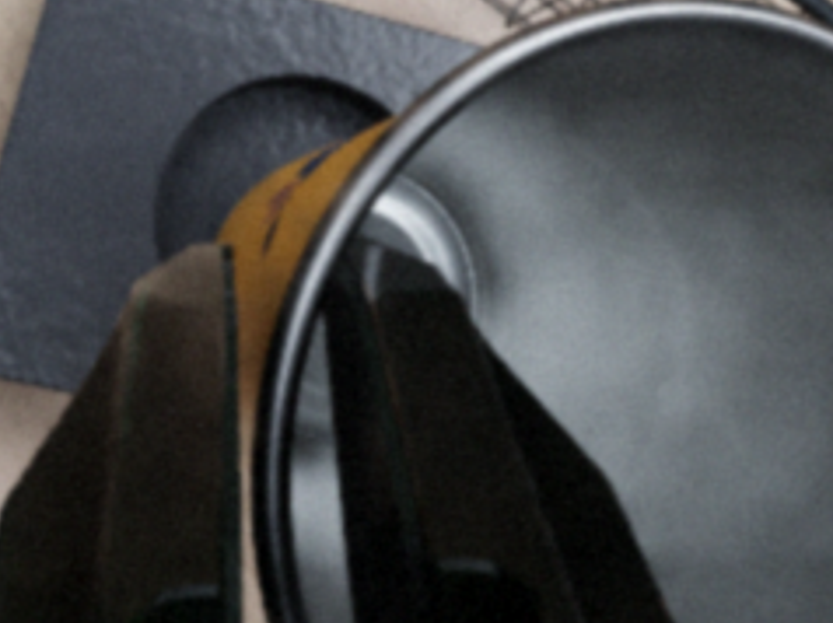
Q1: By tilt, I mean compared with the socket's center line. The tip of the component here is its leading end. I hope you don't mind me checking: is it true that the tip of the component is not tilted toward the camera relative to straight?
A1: Yes

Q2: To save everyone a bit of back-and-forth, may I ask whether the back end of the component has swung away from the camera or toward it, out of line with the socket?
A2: Toward

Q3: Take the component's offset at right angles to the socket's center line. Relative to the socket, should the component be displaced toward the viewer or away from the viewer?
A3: Toward the viewer

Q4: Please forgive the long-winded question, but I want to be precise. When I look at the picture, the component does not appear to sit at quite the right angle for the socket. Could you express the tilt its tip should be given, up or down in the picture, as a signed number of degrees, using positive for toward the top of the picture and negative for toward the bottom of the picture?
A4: -8°

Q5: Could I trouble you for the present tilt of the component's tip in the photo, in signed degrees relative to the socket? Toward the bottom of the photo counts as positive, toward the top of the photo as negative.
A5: -8°

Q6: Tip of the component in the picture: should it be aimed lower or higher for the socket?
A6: lower

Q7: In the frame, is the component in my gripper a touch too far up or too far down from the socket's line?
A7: down

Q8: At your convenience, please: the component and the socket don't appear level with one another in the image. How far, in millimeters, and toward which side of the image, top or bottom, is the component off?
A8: Toward the bottom, 17 mm
